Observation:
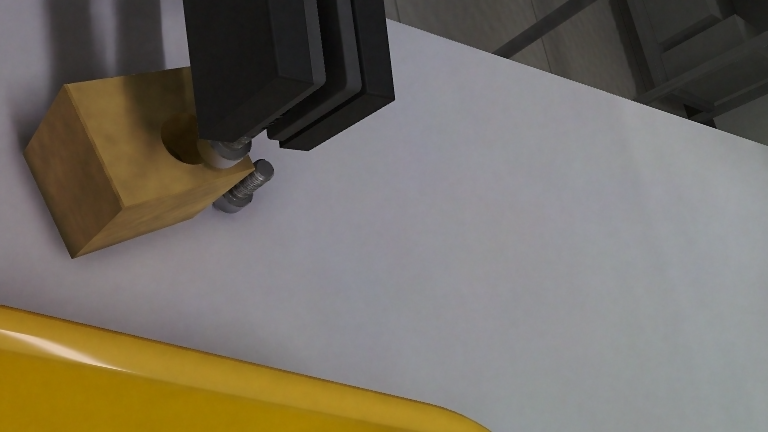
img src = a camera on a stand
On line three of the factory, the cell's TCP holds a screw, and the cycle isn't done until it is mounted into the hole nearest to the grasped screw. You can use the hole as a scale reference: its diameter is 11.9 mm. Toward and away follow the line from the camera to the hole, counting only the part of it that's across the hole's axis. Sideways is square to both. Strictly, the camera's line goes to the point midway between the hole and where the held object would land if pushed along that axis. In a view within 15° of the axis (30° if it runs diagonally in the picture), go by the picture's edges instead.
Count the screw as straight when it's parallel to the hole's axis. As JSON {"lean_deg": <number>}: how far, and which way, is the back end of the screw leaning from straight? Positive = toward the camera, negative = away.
{"lean_deg": 4}

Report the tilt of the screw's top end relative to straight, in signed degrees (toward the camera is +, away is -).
+4°

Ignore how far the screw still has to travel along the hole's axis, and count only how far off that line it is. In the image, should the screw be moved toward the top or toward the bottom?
Top

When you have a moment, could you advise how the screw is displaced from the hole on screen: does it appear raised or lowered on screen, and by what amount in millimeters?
Lowered, 5.4 mm

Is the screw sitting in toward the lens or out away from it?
out

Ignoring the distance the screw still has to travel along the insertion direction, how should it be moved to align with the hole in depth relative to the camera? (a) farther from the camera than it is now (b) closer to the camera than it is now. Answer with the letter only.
b
